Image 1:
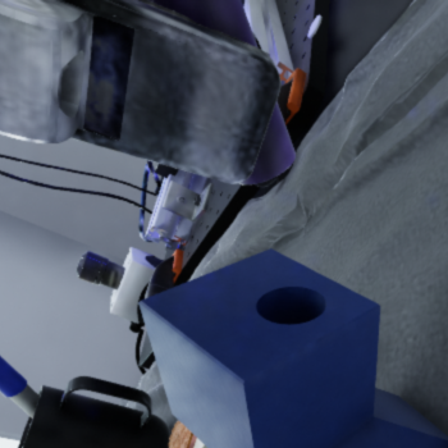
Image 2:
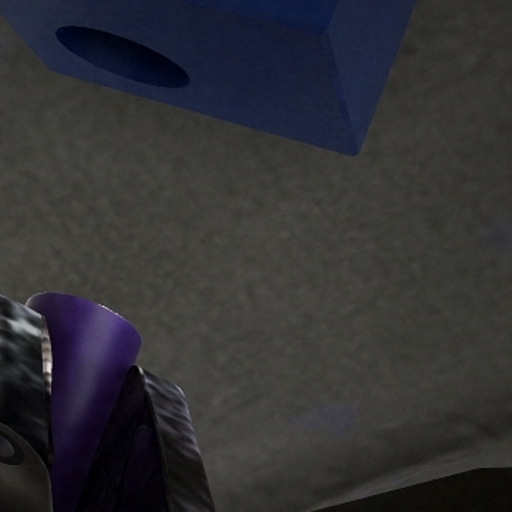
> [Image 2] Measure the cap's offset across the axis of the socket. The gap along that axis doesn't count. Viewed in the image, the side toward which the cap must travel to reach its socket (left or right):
Left
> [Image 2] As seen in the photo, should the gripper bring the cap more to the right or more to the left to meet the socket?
It should bring it more to the left.
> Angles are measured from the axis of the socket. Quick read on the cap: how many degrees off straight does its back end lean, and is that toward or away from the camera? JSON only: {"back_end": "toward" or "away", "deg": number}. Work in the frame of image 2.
{"back_end": "toward", "deg": 18}
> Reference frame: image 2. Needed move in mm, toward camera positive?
-1.6 mm
